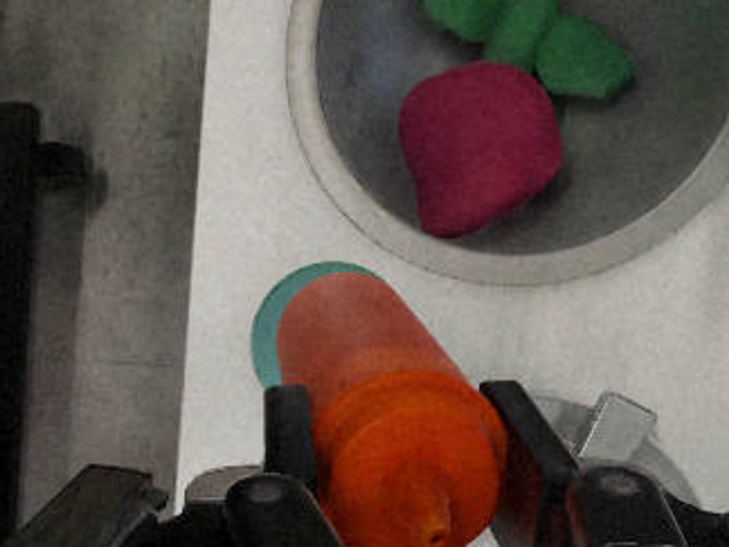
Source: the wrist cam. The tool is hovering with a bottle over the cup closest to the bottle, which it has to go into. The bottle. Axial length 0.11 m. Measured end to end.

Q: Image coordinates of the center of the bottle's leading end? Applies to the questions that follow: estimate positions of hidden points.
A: (343, 339)

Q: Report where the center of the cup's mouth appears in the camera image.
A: (330, 343)

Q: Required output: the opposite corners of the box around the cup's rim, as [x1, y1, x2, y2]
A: [254, 265, 408, 420]

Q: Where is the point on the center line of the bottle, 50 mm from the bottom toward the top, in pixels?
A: (374, 406)

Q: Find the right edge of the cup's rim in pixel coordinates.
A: (408, 341)

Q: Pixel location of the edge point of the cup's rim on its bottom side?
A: (329, 420)

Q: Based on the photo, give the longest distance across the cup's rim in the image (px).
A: 156 px

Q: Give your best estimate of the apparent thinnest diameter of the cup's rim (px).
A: 152 px

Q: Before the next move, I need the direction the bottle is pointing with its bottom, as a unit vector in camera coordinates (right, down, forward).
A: [-0.02, -0.40, 0.92]

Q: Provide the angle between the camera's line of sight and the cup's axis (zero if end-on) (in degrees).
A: 7°

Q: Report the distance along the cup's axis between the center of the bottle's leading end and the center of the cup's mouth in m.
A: Unclear from nearly end-on: probably 0.038 to 0.067 m. A side view would help.

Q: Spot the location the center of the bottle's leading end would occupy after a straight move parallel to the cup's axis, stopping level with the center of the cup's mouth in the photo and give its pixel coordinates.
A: (352, 355)

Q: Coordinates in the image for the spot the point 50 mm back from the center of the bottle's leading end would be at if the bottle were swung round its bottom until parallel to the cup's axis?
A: (328, 311)

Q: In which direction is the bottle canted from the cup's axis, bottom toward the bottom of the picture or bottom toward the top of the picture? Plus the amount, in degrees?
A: up, 21°

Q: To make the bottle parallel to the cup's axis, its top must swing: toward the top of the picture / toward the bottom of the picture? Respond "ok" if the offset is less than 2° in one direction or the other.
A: up

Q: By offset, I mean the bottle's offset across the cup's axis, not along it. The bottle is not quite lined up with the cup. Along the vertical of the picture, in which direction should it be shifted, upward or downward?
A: Upward

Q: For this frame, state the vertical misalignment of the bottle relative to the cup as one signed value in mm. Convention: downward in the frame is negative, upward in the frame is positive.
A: -4 mm

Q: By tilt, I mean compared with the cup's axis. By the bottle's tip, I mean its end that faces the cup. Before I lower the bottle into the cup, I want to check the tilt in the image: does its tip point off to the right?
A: No

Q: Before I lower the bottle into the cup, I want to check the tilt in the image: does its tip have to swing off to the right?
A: Yes
